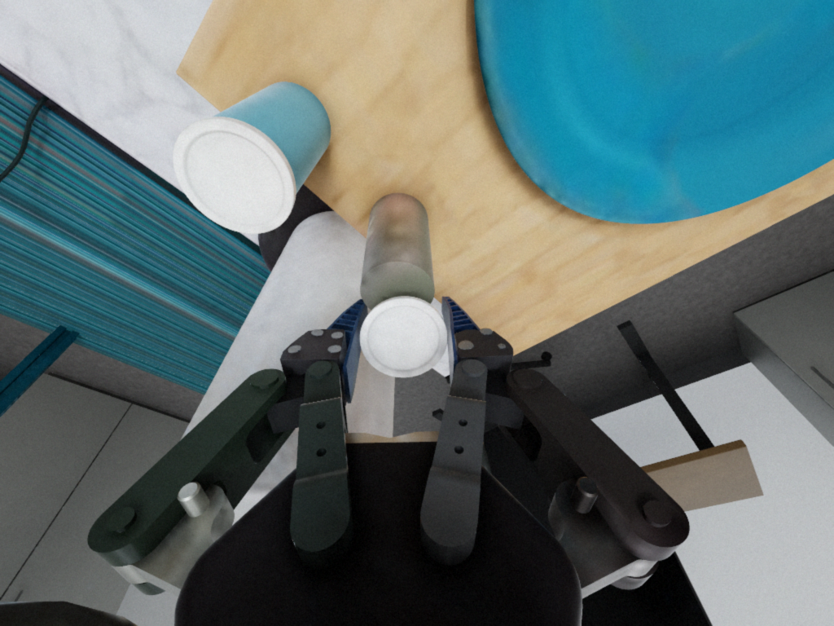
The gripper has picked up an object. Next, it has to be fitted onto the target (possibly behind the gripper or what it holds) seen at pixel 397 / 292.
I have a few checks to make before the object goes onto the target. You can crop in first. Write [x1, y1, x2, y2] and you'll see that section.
[290, 240, 460, 410]
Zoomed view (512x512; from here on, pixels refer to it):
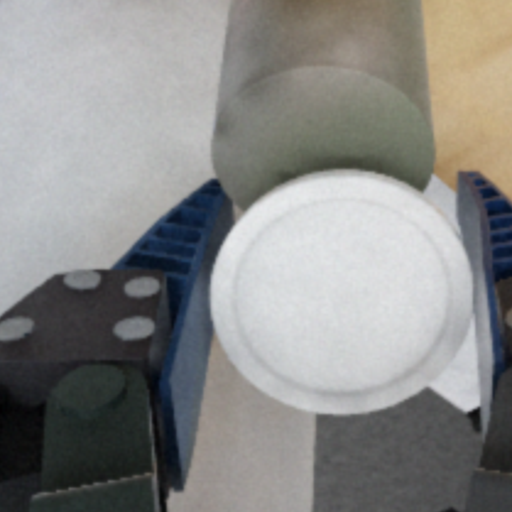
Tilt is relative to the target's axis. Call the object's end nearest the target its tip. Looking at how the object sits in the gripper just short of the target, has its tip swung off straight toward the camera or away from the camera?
Its tip has swung 21.7° away from the camera.
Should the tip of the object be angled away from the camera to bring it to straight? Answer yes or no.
no
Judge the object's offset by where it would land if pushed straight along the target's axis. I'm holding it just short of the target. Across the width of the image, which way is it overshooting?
To the right.
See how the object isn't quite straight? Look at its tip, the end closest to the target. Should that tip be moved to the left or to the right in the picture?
Left
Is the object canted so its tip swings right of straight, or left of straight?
Right
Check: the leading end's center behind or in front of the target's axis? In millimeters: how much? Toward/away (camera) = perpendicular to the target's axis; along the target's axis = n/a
10.1 mm behind
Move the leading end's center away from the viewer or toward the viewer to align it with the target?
Toward
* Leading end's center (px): (343, 289)
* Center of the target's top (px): (324, 160)
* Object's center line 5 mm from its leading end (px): (343, 303)
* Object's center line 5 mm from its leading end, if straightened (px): (343, 312)
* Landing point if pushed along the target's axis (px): (343, 203)
